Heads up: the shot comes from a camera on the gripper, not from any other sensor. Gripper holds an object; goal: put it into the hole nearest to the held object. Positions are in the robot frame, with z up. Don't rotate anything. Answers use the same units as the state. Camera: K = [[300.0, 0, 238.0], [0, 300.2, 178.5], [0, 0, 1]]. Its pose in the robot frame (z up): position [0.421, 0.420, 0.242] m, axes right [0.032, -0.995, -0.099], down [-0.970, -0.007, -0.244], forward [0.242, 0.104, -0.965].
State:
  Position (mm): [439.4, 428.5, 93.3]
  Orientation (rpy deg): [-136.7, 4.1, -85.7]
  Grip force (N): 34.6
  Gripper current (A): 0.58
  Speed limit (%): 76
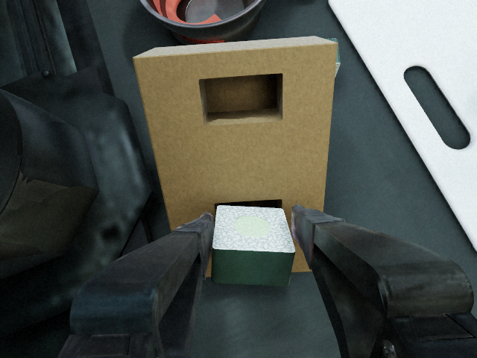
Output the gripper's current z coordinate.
93.3 mm
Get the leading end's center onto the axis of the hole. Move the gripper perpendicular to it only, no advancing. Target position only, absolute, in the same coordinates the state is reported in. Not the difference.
[440.6, 428.2, 94.3]
